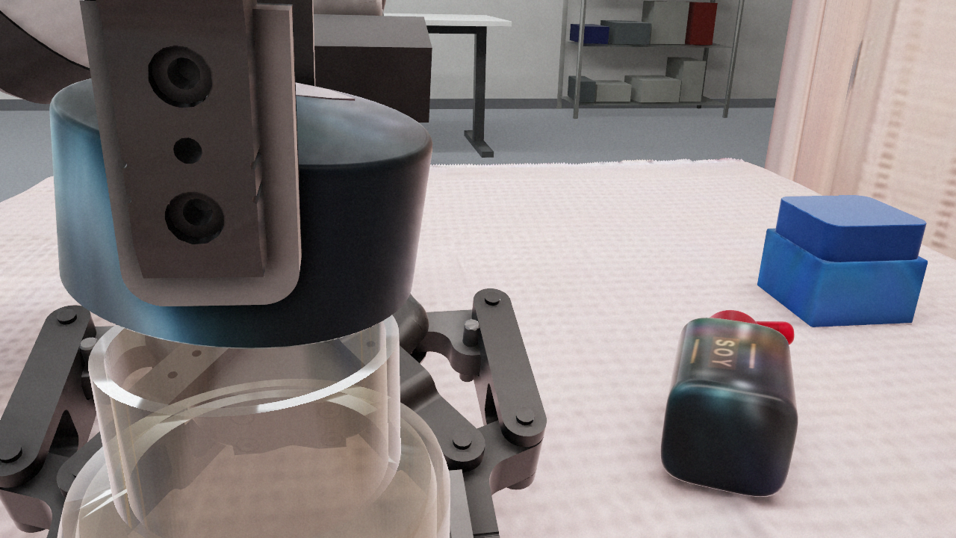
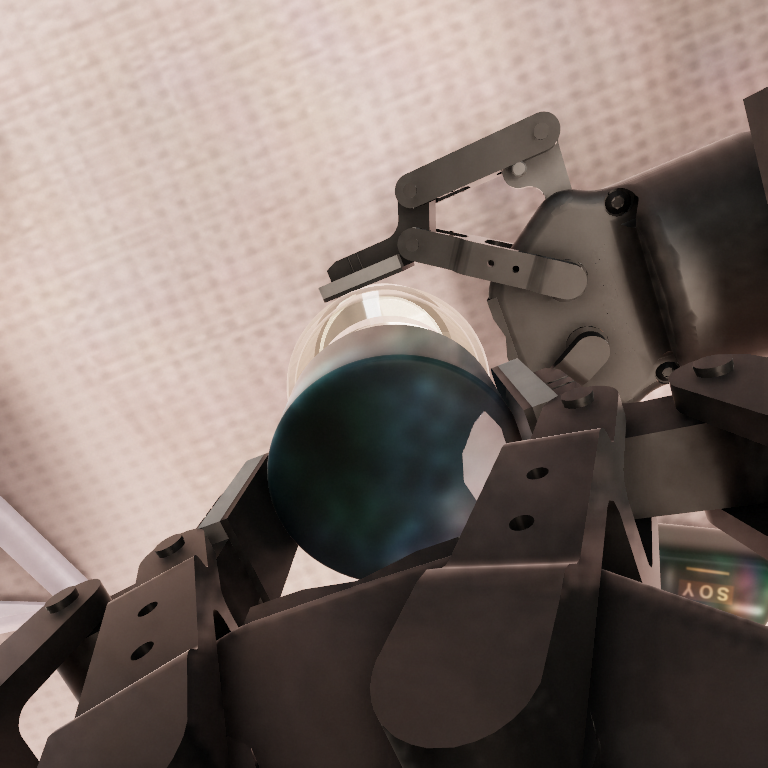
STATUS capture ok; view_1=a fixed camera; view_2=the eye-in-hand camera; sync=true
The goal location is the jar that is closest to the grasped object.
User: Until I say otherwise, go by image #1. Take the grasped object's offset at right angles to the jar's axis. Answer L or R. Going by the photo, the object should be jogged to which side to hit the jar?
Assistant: L
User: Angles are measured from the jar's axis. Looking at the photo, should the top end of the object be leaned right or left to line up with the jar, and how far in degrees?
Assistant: Left, 7°
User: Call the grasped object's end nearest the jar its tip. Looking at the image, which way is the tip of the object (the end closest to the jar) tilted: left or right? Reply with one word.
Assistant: left
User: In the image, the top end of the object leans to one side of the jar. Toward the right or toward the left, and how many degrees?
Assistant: Toward the right, 7°
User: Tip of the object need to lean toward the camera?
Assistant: Yes
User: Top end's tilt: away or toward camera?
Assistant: toward
